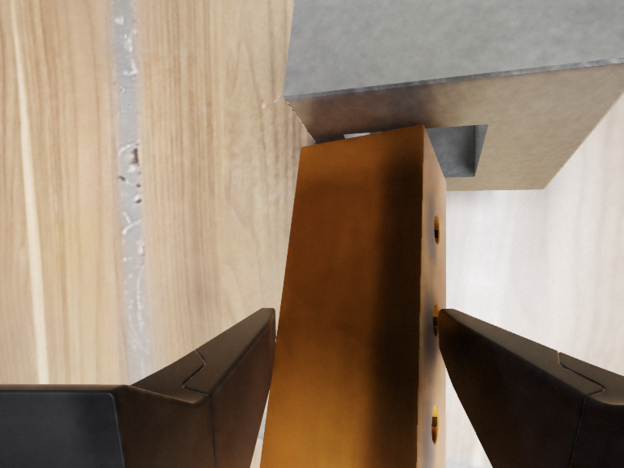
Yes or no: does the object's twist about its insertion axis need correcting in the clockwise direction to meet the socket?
Yes

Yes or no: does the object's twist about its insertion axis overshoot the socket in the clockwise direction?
No

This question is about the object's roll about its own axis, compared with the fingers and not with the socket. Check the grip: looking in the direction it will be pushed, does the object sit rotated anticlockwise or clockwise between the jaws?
It sits rotated anticlockwise between the jaws.

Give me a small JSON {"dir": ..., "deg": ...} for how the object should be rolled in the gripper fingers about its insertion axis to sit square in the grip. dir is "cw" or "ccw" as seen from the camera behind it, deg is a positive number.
{"dir": "cw", "deg": 28.2}

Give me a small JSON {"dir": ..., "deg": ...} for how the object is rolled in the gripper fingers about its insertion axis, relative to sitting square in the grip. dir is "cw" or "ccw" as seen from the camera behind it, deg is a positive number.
{"dir": "ccw", "deg": 28.2}

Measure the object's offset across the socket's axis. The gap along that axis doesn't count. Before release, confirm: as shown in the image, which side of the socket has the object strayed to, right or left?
Left

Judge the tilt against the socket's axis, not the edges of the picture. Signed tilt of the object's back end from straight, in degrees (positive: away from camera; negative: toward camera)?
-5.2°
